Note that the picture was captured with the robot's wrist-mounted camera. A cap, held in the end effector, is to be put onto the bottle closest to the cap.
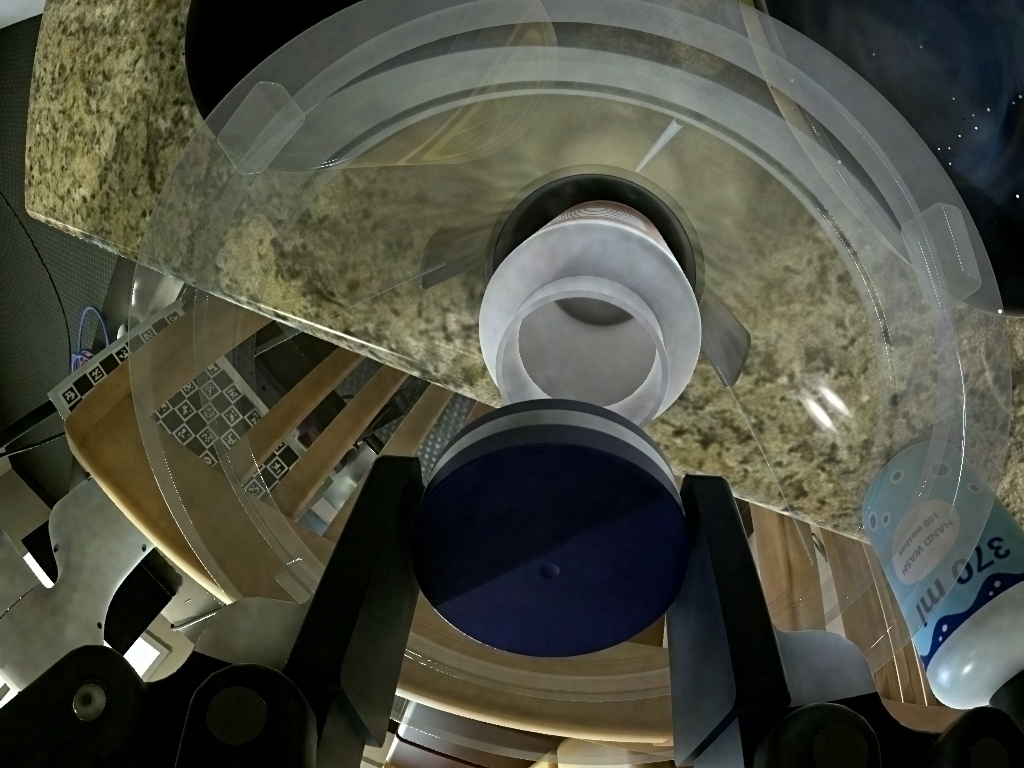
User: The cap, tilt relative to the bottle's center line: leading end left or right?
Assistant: left
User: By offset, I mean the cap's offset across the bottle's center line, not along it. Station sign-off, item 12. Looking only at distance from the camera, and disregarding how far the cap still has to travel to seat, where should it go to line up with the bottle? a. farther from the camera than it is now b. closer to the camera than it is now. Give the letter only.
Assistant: b
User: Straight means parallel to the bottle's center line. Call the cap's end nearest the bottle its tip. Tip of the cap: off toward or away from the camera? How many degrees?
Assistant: Away, 7°
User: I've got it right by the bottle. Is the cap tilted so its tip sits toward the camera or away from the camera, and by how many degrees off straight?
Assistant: Tip away from the camera, 7°
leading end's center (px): (551, 515)
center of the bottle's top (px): (580, 375)
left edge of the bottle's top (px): (495, 358)
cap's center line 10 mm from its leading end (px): (550, 555)
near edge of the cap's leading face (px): (575, 398)
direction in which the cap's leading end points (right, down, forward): [0.09, -0.33, 0.94]
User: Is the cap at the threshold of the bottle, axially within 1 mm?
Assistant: no
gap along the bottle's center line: 21.5 mm
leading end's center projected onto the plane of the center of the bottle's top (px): (567, 444)
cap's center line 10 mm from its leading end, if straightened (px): (541, 560)
